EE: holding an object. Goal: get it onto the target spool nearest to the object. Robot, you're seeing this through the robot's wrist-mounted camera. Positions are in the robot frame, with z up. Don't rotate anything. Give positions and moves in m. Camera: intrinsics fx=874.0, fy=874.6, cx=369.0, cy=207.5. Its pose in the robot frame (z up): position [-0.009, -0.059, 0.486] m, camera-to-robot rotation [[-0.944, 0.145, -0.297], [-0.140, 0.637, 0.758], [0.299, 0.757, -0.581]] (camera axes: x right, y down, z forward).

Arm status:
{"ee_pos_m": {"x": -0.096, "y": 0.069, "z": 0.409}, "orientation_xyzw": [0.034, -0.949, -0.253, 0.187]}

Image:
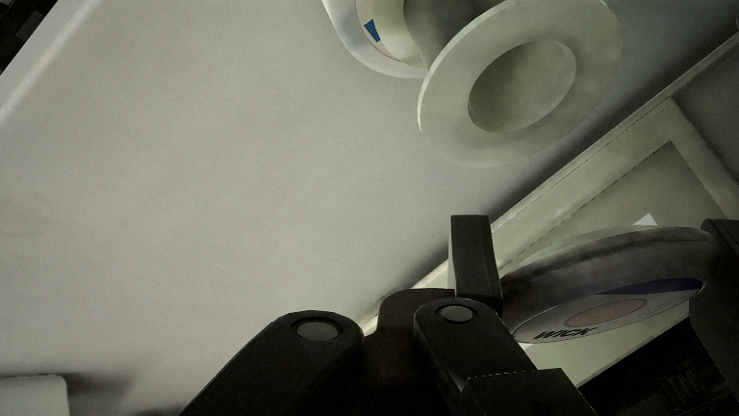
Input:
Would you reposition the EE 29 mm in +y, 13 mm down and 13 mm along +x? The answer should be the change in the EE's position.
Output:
{"x": 0.013, "y": 0.029, "z": -0.013}
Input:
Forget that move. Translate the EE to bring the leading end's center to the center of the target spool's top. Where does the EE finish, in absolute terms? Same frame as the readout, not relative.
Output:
{"x": -0.094, "y": 0.057, "z": 0.377}
